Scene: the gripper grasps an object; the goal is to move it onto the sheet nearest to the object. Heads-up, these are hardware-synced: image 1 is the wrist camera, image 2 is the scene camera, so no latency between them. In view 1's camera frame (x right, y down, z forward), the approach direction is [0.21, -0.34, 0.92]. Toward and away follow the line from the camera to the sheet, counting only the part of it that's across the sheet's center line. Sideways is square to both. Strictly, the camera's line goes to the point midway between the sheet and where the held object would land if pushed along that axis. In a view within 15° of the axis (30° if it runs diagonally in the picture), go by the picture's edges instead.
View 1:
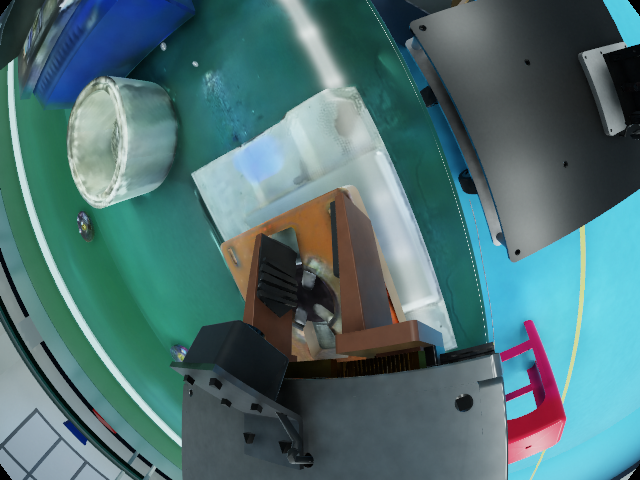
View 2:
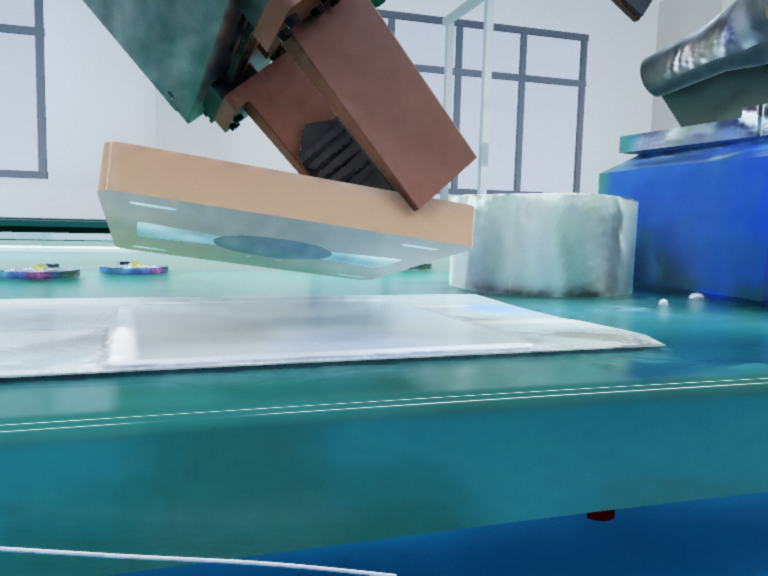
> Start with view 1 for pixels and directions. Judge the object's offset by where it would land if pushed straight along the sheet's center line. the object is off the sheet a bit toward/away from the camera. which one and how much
away, 6 mm
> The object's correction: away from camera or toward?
Toward the camera.
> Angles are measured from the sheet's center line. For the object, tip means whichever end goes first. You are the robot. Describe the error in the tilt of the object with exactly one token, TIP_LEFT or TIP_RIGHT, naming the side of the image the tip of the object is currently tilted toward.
TIP_RIGHT
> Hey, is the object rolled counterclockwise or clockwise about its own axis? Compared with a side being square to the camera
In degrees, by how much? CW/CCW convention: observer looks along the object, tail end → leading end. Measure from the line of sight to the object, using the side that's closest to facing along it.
Clockwise, 26 degrees
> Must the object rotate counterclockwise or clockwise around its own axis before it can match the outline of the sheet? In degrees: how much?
Counterclockwise, 1 degree
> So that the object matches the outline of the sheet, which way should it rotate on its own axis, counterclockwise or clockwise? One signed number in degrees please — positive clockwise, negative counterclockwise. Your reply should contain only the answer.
-1
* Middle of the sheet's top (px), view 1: (326,268)
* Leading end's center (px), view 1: (314,292)
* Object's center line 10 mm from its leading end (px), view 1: (307,299)
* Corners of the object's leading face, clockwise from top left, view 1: (230,238), (354,182), (415,349), (289,360)
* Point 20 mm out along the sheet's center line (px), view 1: (320,281)
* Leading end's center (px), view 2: (271,247)
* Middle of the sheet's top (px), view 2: (284,317)
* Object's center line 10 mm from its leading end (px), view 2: (274,219)
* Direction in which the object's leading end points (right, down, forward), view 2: [-0.08, 0.99, -0.13]
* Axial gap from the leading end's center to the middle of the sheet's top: 24 mm
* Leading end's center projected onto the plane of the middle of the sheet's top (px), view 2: (270,315)
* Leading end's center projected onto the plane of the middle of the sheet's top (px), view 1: (322,275)
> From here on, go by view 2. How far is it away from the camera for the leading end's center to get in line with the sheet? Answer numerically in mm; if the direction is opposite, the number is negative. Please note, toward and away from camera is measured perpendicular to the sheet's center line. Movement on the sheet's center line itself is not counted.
-4
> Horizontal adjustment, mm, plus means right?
5 mm
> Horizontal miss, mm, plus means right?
-5 mm
